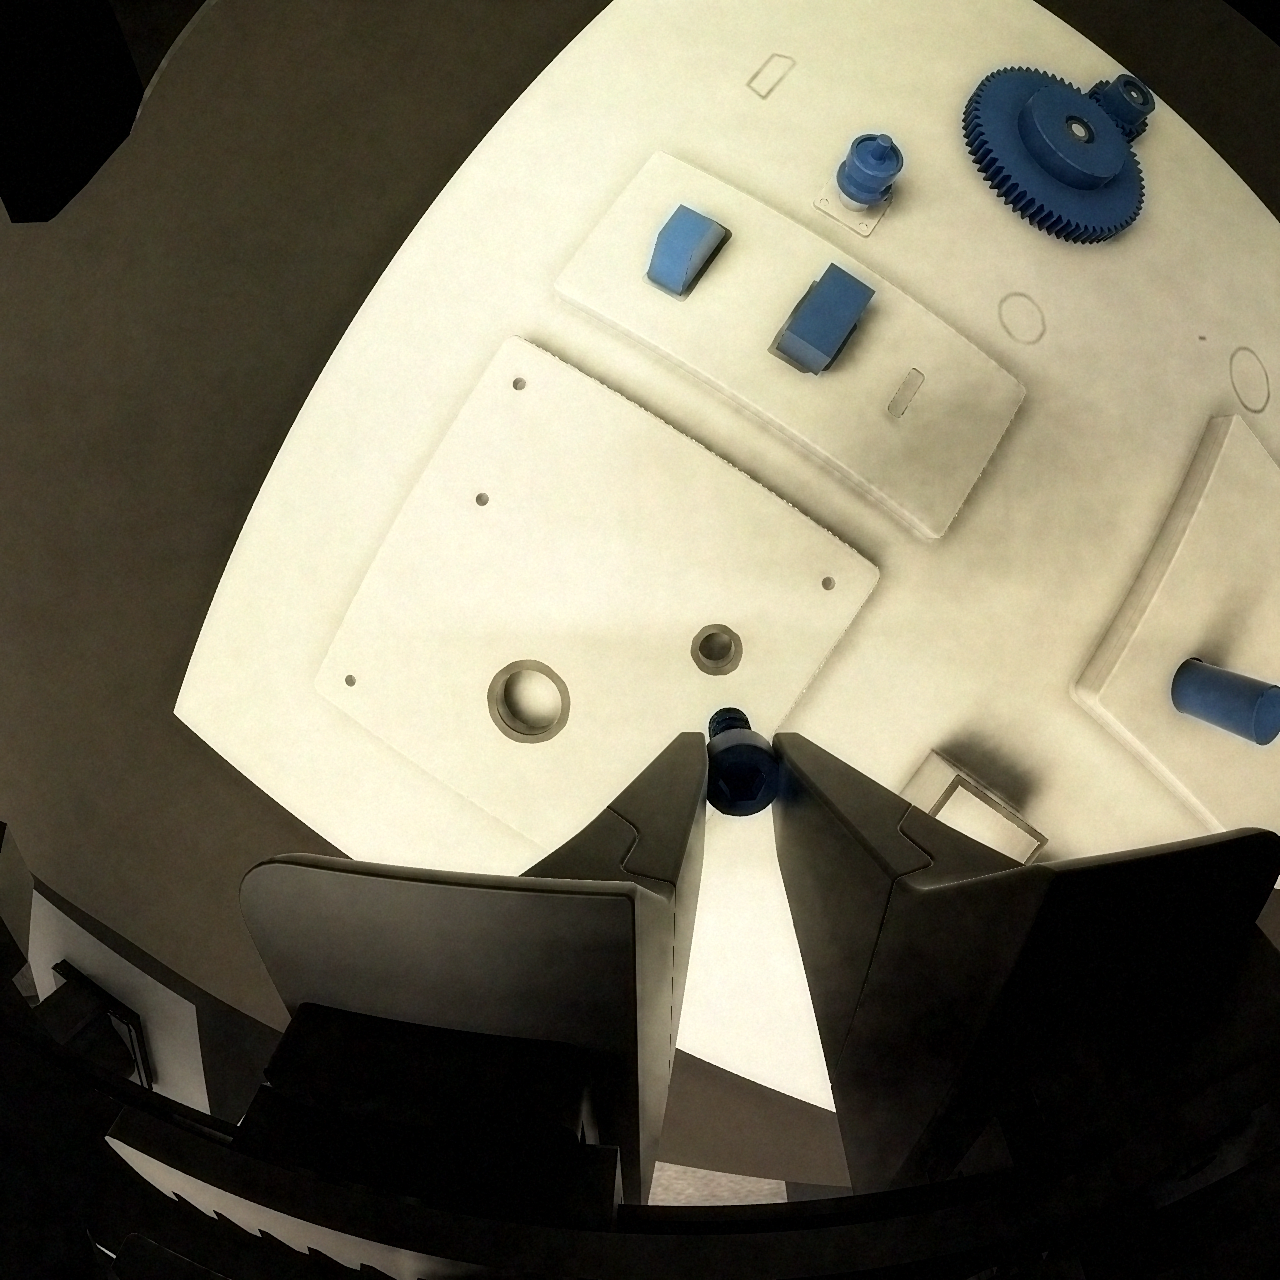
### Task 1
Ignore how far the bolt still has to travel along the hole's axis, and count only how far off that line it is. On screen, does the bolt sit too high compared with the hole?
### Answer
No
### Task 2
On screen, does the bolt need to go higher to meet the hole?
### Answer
Yes
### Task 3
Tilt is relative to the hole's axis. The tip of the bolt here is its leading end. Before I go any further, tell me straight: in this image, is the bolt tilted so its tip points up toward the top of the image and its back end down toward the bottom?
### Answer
Yes
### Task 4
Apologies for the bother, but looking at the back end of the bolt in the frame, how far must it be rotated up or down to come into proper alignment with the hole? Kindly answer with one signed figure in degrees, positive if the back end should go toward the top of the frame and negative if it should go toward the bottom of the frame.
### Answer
+2°
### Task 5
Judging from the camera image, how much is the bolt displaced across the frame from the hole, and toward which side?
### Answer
0.9 mm toward the right
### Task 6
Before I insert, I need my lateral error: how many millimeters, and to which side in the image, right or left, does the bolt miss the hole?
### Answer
0.9 mm, right
